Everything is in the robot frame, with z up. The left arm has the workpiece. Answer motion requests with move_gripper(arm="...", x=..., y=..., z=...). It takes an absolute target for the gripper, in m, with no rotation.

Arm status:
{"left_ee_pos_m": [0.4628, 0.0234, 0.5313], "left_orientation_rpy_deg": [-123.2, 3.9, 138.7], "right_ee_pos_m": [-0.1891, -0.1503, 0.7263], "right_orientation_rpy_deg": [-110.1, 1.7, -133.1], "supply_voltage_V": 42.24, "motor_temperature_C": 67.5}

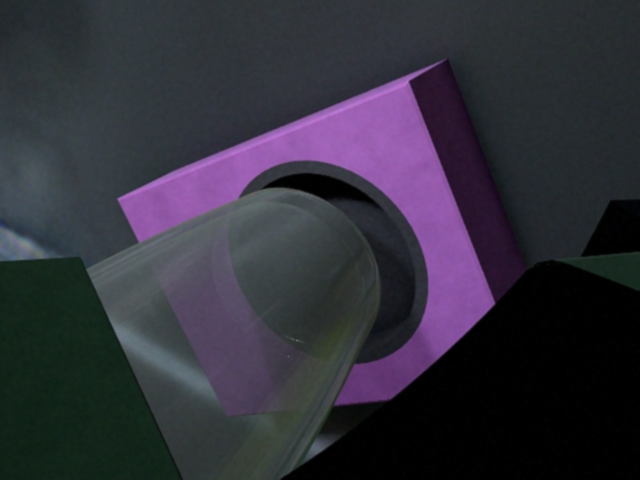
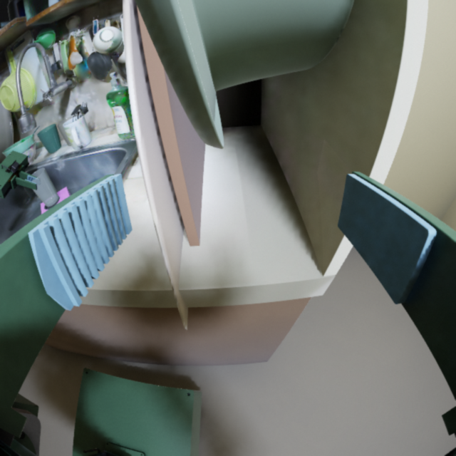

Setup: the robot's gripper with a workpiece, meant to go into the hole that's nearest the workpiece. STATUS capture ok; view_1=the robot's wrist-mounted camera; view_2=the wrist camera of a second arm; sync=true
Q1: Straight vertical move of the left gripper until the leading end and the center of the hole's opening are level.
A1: move_gripper(arm="left", x=0.4628, y=0.0234, z=0.5279)
